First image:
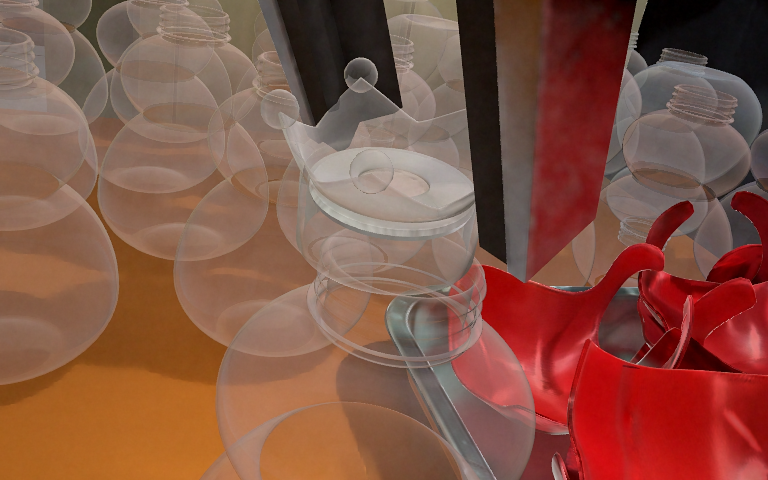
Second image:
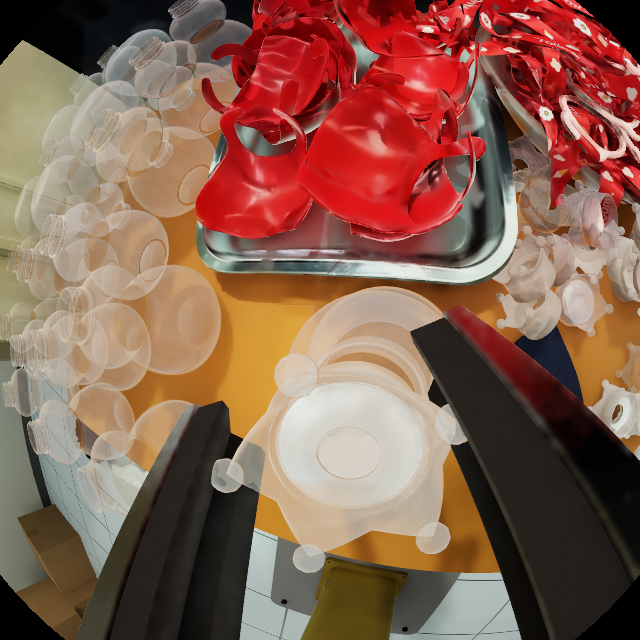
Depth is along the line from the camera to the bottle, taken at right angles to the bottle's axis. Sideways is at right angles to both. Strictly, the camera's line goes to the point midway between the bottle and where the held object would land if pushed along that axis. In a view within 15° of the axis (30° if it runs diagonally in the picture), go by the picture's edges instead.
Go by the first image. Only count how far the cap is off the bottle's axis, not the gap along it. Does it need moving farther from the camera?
Yes.

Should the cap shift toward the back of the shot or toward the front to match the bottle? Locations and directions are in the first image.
Toward the back

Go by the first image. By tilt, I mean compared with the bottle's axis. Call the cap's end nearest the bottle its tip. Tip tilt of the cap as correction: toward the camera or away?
As correction, the tip should be tilted 8° toward the camera.

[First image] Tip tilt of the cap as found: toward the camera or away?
As found, the tip is tilted 8° away from the camera.

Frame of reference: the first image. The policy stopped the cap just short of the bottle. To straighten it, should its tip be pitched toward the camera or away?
Its tip should be pitched toward the camera.

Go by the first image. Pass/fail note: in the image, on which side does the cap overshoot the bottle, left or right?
Left

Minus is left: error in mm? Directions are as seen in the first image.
-4.6 mm

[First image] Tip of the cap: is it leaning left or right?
Right.

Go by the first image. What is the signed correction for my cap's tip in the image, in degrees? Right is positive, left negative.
-2°

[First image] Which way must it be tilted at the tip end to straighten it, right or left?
left
